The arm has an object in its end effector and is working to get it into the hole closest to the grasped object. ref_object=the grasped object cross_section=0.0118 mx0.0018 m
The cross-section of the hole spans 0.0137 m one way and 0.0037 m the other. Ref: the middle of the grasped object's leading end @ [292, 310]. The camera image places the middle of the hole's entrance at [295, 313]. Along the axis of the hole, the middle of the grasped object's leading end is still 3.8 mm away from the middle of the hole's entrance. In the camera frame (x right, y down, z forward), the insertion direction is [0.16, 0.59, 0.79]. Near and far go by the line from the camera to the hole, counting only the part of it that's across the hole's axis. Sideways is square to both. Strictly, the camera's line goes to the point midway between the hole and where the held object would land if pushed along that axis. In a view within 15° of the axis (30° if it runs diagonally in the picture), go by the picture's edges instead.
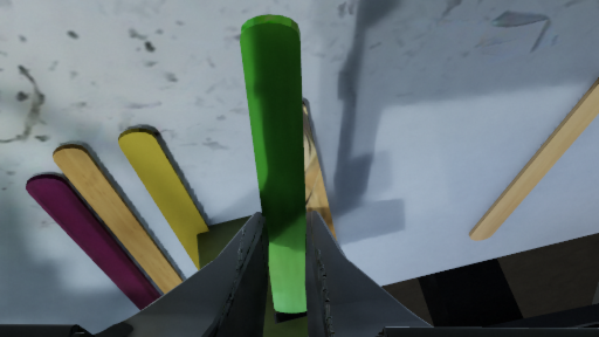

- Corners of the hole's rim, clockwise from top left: [275, 313], [313, 304], [315, 313], [277, 323]
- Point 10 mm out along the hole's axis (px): [290, 302]
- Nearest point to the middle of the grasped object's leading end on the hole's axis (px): [293, 309]
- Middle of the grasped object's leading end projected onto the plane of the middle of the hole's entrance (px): [293, 314]
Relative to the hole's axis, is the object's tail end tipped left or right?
Right
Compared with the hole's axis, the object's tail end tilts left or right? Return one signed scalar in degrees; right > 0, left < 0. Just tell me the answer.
6
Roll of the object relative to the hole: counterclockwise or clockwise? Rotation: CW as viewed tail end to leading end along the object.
Clockwise
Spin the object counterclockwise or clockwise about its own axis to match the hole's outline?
Counterclockwise
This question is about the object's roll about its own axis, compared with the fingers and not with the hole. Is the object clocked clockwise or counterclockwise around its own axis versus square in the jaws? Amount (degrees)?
0°
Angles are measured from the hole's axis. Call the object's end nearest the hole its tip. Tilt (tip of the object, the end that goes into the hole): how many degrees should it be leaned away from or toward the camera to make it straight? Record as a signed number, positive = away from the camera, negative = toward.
-7°
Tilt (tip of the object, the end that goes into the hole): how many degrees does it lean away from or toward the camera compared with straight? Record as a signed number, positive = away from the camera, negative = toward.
7°
